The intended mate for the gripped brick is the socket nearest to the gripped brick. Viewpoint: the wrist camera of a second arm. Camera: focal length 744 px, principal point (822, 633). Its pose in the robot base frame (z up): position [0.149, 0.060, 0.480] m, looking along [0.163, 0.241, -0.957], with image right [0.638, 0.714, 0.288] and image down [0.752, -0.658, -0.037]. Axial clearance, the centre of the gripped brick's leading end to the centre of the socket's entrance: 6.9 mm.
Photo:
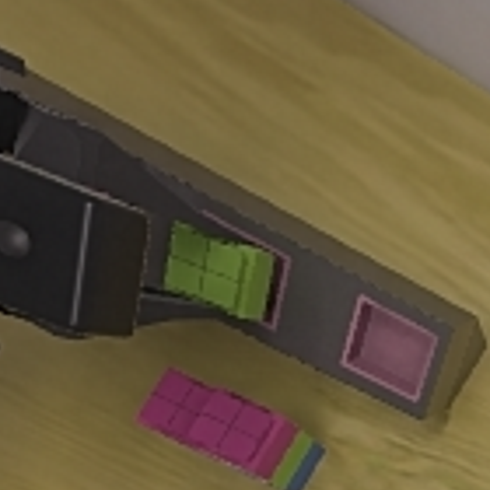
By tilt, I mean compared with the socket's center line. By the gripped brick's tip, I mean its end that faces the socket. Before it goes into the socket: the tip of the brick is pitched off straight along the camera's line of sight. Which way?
Away from the lens
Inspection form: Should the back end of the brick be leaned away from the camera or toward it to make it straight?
The back end should be leaned 12° away from the camera.
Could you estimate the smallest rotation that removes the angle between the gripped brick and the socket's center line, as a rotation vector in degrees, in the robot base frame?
[14, 4, -3]
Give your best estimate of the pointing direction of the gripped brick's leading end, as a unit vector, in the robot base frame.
[-0.25, 0.29, -0.92]
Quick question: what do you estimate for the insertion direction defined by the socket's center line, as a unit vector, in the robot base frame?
[-0.29, 0.51, -0.81]
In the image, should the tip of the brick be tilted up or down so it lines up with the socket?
up
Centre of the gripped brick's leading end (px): (230, 273)
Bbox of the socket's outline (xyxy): [194, 216, 285, 325]
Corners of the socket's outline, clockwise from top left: (206, 216), (285, 259), (271, 325), (194, 286)
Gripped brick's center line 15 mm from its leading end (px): (214, 270)
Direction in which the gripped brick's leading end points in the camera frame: [-0.22, -0.34, 0.91]
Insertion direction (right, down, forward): [-0.05, -0.53, 0.85]
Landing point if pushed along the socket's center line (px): (239, 271)
